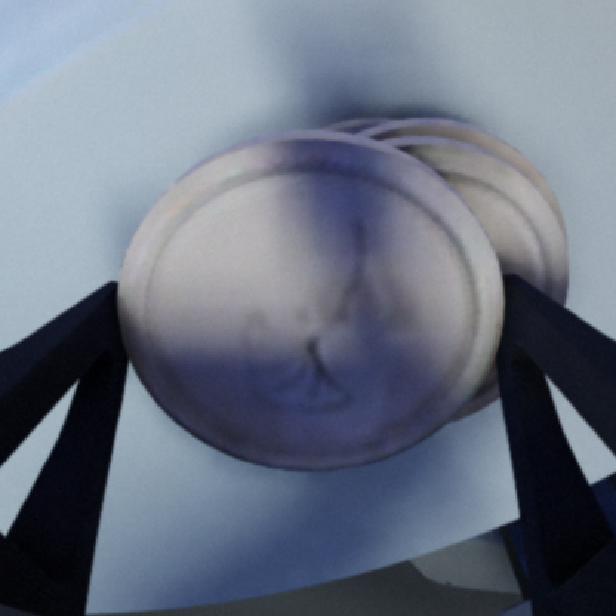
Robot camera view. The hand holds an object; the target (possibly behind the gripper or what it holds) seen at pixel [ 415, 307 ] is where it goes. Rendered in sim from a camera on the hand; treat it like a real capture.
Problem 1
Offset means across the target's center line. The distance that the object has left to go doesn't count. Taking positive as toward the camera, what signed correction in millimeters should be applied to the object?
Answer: -9.7 mm
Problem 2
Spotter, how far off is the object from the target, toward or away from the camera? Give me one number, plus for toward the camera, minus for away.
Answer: +9.7 mm
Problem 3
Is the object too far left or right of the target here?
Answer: left
